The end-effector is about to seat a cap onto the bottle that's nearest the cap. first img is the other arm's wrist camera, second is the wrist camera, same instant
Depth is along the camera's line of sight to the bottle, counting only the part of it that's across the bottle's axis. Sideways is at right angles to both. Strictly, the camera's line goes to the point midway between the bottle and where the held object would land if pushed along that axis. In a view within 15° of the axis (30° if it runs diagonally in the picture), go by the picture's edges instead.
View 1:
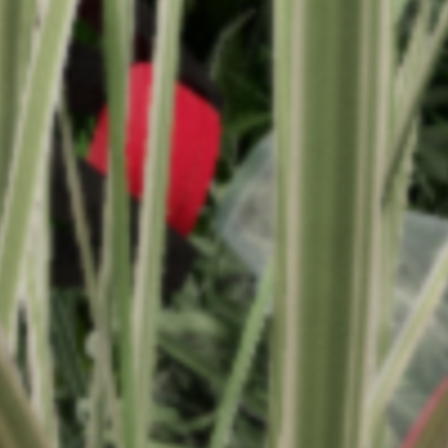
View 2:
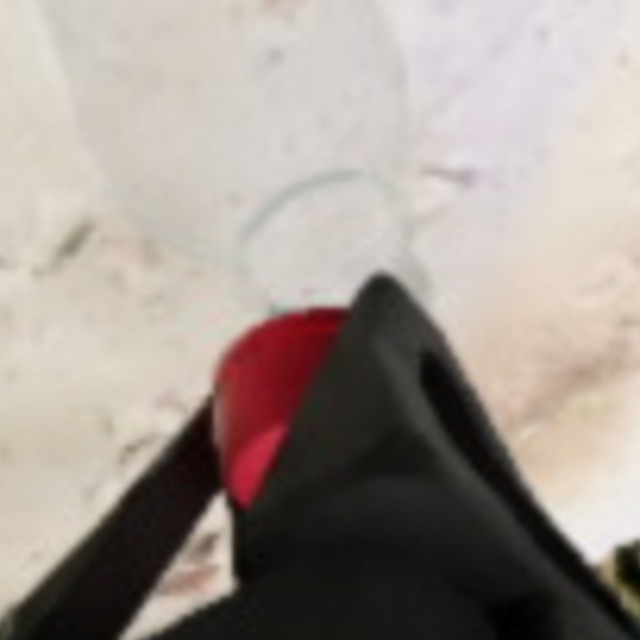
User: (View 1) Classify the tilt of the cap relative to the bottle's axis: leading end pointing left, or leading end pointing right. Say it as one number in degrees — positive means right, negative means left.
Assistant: 13
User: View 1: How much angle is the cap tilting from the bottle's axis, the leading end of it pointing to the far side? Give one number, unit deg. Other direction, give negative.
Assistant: 0
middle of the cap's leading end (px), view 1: x=183, y=190
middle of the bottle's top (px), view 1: x=252, y=181
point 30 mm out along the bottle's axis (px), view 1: x=150, y=63
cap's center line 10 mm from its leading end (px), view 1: x=143, y=162
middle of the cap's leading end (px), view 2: x=314, y=375
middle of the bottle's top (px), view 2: x=360, y=317
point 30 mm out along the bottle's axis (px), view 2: x=437, y=461
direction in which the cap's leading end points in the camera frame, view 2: [-0.11, -0.80, 0.60]
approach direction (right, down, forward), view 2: [-0.33, -0.75, 0.58]
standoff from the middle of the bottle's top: 10 mm
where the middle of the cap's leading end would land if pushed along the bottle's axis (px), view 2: x=291, y=329
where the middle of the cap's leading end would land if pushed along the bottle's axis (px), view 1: x=217, y=227
